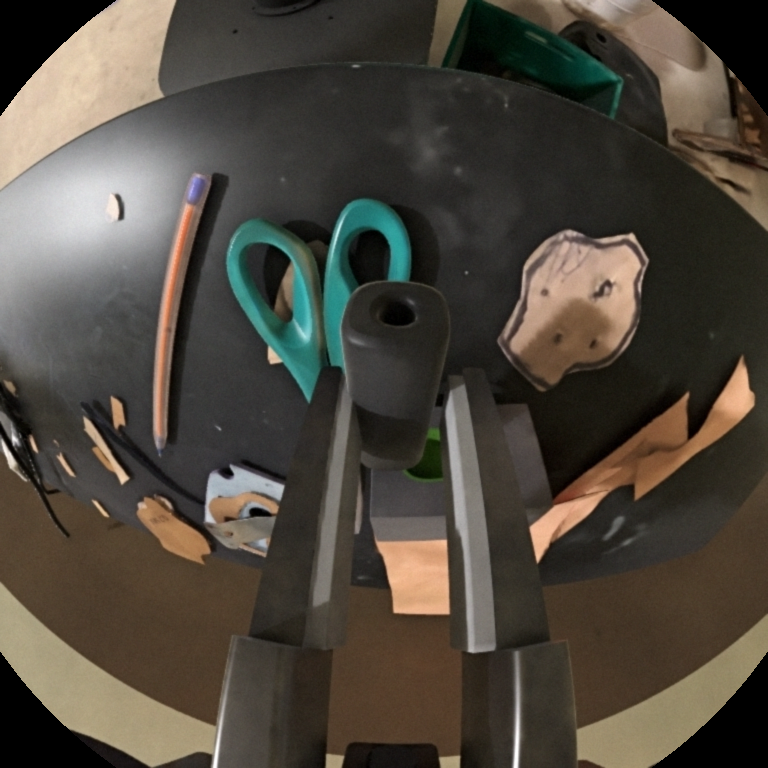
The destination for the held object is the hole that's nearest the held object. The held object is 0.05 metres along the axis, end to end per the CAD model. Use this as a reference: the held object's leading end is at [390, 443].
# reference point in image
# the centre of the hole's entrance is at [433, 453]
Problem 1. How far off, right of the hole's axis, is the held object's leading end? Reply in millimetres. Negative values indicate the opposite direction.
-13.1
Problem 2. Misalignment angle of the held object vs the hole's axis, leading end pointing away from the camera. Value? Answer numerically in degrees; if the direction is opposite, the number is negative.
5
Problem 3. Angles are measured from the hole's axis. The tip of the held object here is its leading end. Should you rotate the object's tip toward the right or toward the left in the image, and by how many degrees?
Toward the right, 4°
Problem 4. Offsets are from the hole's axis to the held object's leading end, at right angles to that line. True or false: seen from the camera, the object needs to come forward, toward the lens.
False
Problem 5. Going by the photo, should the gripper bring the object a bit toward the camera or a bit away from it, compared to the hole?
A bit away from the camera, 6.6 mm.
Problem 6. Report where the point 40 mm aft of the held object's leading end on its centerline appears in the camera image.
[397, 346]
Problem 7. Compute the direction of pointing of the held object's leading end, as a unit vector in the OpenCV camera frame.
[-0.02, 0.57, 0.82]
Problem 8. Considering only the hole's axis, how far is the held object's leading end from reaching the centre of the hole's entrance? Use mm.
16.9 mm
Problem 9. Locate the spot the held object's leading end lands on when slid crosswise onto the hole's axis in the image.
[437, 425]
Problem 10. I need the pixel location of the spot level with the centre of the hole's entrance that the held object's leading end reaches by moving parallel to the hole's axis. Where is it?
[392, 469]
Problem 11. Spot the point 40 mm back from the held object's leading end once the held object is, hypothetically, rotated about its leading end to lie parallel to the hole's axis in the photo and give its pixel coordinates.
[382, 330]
